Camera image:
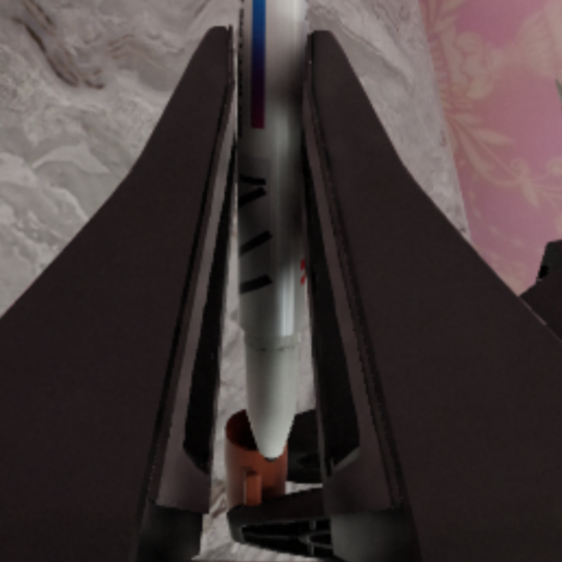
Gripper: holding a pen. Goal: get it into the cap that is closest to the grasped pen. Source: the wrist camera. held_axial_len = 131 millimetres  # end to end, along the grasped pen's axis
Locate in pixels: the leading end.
[271, 461]
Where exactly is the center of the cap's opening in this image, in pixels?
[255, 429]
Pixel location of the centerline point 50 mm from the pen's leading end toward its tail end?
[271, 224]
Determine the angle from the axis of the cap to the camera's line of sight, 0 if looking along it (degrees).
31°
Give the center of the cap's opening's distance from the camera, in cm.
14.6 cm
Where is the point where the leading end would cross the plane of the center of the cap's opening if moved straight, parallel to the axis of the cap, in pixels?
[270, 468]
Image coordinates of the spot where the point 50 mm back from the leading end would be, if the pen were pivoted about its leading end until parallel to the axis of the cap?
[274, 289]
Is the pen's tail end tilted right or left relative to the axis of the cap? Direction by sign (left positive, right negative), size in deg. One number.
0
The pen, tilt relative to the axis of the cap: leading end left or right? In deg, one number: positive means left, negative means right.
0
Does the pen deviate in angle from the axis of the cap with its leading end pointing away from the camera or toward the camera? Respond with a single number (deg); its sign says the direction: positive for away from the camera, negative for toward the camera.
-20
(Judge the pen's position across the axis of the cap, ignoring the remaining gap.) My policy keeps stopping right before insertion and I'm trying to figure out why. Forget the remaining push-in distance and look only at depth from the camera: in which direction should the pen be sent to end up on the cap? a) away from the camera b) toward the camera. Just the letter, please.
a
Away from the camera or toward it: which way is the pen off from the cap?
toward
